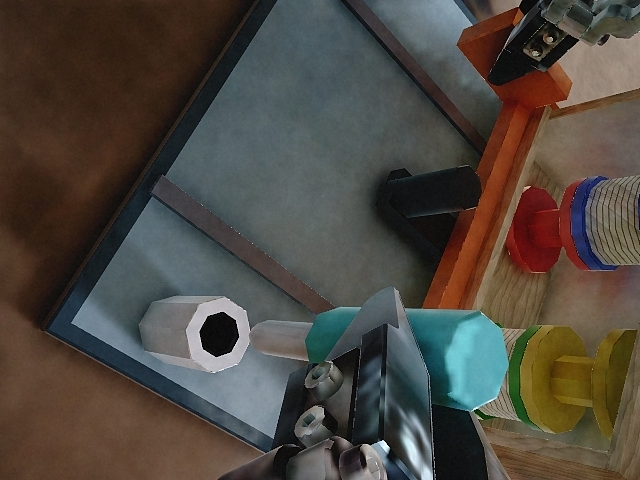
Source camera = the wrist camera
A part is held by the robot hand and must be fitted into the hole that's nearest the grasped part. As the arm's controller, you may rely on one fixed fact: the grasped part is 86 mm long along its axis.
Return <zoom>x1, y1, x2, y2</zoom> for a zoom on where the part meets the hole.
<zoom>190, 270, 350, 430</zoom>
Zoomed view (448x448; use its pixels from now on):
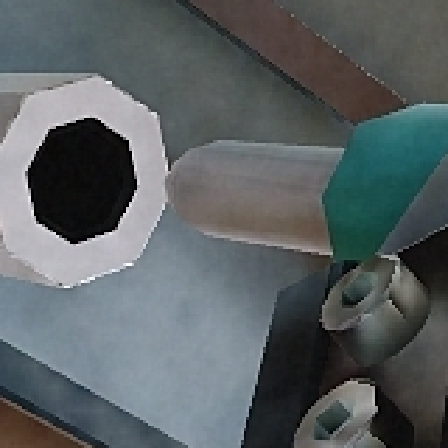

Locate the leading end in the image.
[185, 184]

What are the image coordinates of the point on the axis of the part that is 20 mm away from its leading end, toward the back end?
[284, 195]

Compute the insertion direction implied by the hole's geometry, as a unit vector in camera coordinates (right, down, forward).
[-0.61, 0.07, 0.79]

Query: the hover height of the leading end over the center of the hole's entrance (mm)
15.3 mm

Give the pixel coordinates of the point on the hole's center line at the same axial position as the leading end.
[154, 187]

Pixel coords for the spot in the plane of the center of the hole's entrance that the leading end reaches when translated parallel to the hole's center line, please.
[113, 177]

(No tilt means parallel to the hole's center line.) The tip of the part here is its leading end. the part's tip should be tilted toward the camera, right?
yes

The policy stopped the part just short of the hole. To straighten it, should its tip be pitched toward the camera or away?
Its tip should be pitched toward the camera.

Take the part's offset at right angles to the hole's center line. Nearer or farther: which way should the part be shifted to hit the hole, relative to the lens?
Nearer

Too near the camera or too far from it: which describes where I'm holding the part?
Too far from it.
